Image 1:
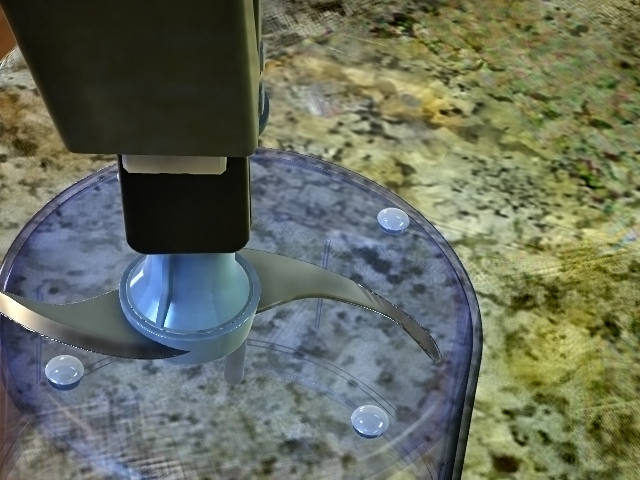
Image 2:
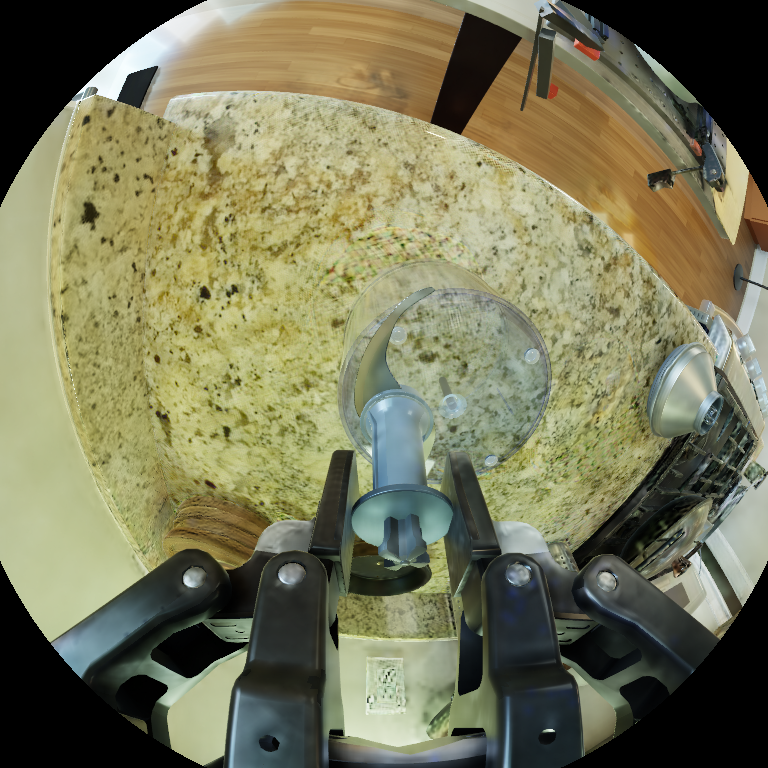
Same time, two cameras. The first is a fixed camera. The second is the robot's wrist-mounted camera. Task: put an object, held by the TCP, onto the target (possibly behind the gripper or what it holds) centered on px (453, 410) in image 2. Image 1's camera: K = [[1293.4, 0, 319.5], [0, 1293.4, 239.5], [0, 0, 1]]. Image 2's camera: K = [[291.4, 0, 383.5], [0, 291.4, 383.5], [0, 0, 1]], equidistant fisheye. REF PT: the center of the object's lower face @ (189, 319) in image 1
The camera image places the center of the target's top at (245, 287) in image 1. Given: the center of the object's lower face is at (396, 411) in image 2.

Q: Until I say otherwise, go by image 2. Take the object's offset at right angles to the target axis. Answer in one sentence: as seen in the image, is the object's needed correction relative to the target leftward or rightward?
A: Its needed correction is rightward.

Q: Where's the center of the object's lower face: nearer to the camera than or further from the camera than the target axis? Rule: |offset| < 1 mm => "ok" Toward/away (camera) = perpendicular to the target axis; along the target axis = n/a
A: nearer

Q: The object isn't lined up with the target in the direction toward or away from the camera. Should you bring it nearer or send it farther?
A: Farther

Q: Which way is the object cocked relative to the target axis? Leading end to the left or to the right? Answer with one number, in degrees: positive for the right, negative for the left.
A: 0.7

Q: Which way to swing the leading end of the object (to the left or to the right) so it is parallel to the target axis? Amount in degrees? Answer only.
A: left, 0.7°
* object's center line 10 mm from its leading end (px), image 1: (190, 285)
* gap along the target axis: 19.2 mm
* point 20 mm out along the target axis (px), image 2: (463, 434)
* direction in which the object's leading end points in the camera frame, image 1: [-0.08, 0.72, 0.68]
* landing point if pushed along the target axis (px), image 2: (394, 389)
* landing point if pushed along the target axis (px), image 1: (185, 380)

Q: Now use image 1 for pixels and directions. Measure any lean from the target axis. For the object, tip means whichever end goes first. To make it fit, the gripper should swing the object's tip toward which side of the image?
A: Left

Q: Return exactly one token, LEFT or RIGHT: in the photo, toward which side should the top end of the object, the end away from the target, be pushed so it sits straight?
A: RIGHT
